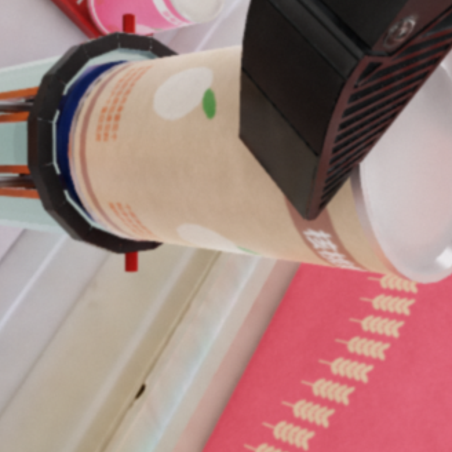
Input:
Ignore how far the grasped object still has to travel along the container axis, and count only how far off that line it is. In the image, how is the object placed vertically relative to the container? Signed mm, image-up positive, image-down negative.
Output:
-2.8 mm
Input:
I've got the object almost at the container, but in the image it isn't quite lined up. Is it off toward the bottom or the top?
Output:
bottom
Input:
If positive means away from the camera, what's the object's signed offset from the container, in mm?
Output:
-3.3 mm
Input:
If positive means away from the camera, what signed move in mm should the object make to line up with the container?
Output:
+3.3 mm
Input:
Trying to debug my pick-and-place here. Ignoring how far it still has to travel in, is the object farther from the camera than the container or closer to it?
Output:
Closer
